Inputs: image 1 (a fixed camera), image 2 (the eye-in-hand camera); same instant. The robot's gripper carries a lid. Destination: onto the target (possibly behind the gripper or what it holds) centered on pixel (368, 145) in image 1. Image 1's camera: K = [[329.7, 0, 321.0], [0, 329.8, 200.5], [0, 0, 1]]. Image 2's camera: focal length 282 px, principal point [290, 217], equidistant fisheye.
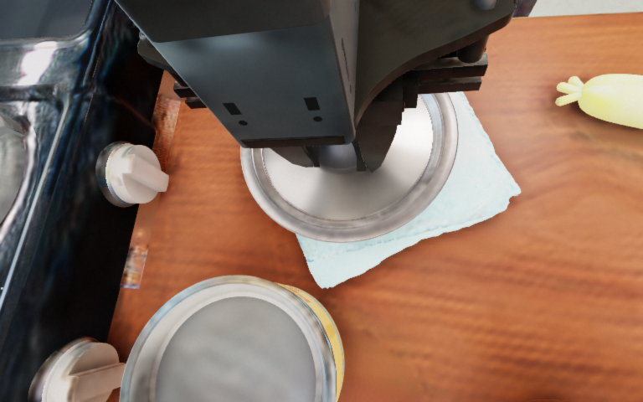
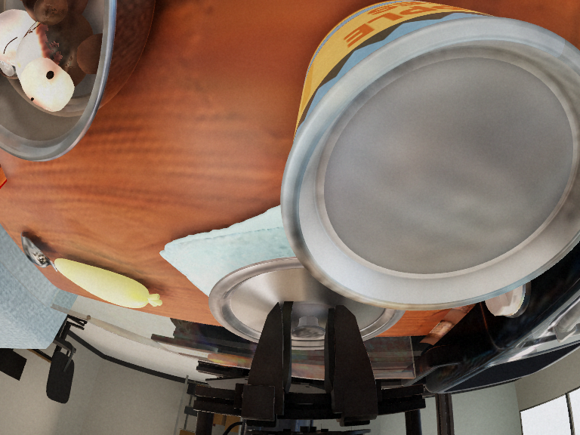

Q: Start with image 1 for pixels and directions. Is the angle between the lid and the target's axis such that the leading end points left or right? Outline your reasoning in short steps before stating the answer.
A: Leading end at [343, 137]
10 mm back along its center line: [340, 127]
If it were straight, that would be at [341, 126]
The difference has a component of 1.3 px left
At about 2.26 px/mm, that's 1.3 / 2.26 = 0.6 mm
Its tail end leans asin(0.6 / 10) = 3° that way, so its leading end points right
Final answer: Right

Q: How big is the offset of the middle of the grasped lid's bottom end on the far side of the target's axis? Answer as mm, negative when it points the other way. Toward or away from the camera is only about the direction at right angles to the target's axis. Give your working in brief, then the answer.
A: Image 1: leading end at [343, 137], target at [368, 145]
Image 2: leading end at [308, 311], target at [288, 291]
Let g be the gap along the axis, d the offset away from image 1's camera, and s the offset to the right in image 1
s ≈ -11.8 mm
In image 1 it looks 4.3 mm out along the axis: 0.45 g + 0.89 d + 0.07 s = 4.3
In image 2 it looks 9.6 mm out along the axis: 0.87 g + 0.49 d + 0.1 s = 9.6
Solving: g = 12.8 mm, d = -0.7 mm
Final answer: -0.7

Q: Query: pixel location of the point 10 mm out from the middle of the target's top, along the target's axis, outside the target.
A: [368, 136]

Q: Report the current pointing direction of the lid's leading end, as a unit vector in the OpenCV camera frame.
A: [0.20, 0.28, 0.94]

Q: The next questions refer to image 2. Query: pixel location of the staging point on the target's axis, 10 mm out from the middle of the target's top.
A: [286, 307]

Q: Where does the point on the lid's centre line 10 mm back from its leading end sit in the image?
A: [308, 329]

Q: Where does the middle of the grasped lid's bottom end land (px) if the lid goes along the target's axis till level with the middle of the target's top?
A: [309, 290]

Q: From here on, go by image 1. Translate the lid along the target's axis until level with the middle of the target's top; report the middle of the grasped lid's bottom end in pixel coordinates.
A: [345, 149]

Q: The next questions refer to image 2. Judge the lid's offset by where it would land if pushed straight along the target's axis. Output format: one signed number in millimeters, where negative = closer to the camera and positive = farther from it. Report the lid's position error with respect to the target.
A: -2.5

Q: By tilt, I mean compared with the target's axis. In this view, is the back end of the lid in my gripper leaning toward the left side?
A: No

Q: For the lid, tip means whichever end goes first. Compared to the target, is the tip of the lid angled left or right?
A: Left.
